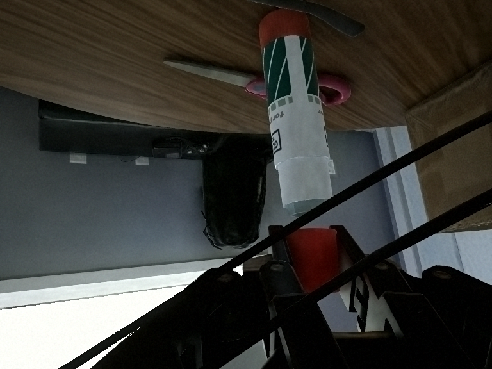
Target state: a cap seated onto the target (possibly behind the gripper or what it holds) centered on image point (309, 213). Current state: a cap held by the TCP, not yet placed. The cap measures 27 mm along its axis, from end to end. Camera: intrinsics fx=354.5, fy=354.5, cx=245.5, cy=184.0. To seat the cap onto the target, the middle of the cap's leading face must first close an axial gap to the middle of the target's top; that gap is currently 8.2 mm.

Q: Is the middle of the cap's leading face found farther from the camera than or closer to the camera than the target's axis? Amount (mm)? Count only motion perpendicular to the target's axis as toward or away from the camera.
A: Unclear from this view: probably between 11 mm closer and 4 mm farther. A closer look or another angle would help.
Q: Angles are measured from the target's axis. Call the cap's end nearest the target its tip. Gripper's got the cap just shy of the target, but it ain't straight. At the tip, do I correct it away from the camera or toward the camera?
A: Toward
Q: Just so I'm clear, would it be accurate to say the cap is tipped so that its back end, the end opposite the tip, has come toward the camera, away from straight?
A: Yes
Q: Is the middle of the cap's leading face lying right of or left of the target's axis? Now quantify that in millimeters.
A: left, 2 mm
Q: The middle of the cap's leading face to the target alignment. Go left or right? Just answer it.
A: right
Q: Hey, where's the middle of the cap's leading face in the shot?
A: [307, 232]
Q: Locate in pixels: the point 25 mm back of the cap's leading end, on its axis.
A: [310, 288]
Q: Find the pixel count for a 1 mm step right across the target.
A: 2.2
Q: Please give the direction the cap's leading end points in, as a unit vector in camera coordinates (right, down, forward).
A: [-0.01, -0.97, 0.26]
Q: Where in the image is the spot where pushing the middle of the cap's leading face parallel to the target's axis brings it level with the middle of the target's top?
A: [305, 214]
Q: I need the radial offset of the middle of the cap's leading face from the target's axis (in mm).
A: 2 mm
